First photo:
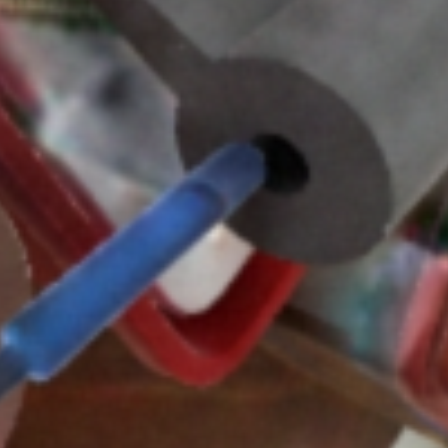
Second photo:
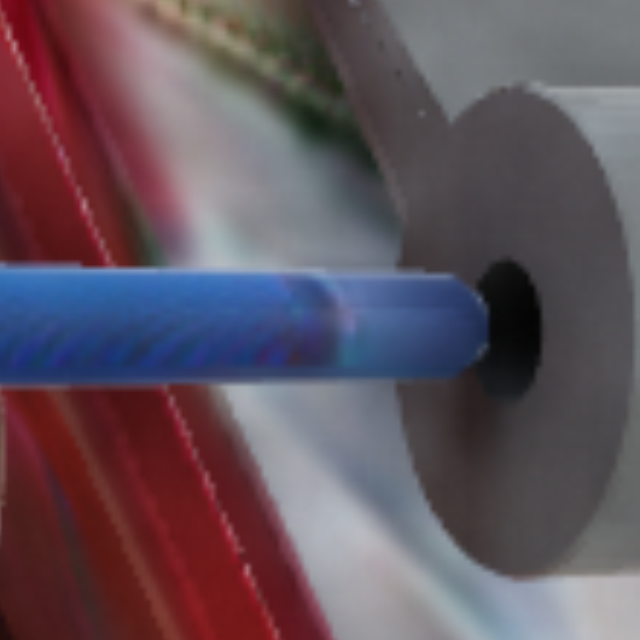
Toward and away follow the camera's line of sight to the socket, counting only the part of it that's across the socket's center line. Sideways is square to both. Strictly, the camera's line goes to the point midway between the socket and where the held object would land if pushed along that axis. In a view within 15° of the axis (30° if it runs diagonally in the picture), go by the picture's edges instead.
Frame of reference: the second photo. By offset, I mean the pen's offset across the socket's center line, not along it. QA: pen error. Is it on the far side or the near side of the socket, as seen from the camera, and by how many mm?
Far side, 4.0 mm

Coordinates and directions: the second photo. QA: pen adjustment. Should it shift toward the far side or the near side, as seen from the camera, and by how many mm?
Near side, 4.0 mm
